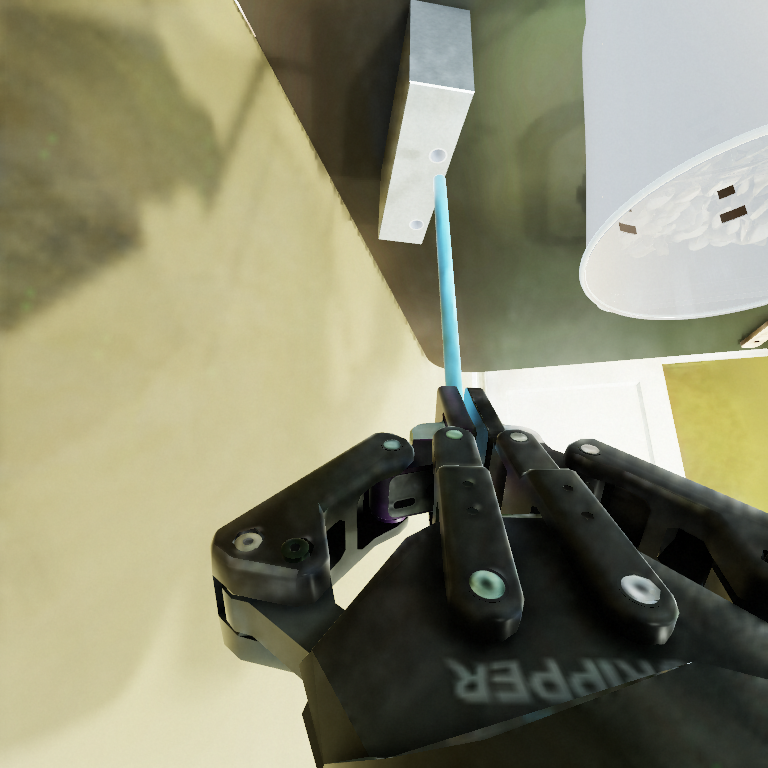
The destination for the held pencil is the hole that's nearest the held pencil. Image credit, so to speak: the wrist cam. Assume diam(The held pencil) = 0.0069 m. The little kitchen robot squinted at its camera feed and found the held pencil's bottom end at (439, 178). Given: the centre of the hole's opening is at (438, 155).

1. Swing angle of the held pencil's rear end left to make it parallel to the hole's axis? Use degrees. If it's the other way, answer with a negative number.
2
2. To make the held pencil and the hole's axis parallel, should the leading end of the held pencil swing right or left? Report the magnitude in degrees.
Right, 2°
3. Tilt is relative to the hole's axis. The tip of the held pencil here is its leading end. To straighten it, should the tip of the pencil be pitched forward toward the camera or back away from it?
The tip should be pitched forward toward the camera.
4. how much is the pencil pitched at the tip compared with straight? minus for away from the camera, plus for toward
-7°
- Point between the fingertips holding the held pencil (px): (457, 409)
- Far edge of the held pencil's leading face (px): (439, 184)
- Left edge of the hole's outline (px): (430, 156)
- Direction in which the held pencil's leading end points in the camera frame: [0.01, -0.88, 0.47]
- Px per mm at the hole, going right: 1.8
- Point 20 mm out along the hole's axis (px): (438, 183)
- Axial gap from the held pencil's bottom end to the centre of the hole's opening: 16.6 mm
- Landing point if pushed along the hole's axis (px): (438, 156)
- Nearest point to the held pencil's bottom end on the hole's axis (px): (438, 178)
